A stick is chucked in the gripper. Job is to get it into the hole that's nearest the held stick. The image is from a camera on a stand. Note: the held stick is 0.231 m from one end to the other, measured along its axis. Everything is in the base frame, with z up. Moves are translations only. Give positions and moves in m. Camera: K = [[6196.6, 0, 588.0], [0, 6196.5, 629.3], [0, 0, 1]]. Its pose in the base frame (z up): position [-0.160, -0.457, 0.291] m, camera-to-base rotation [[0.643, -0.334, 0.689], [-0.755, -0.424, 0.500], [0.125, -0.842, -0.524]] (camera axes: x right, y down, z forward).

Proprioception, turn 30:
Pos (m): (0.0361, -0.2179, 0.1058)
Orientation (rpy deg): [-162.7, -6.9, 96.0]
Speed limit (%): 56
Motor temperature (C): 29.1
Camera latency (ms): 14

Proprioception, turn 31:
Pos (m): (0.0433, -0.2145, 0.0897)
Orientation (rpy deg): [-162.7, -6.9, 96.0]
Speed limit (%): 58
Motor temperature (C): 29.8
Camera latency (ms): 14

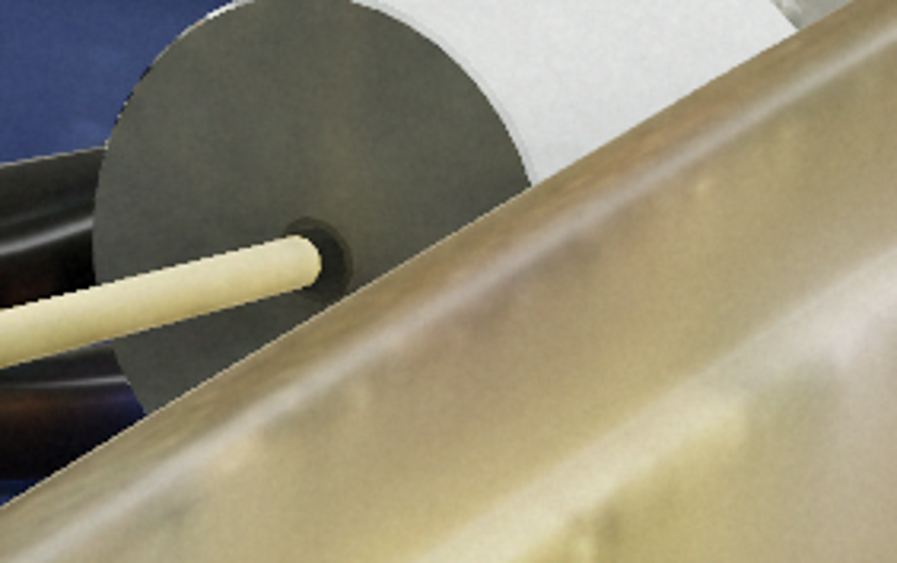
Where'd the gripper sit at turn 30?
(0.0361, -0.2179, 0.1058)

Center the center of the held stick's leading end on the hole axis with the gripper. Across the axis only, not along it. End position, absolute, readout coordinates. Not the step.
(0.0432, -0.2143, 0.0894)

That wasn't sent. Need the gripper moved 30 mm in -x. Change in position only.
(-0.0300, 0.0000, 0.0000)
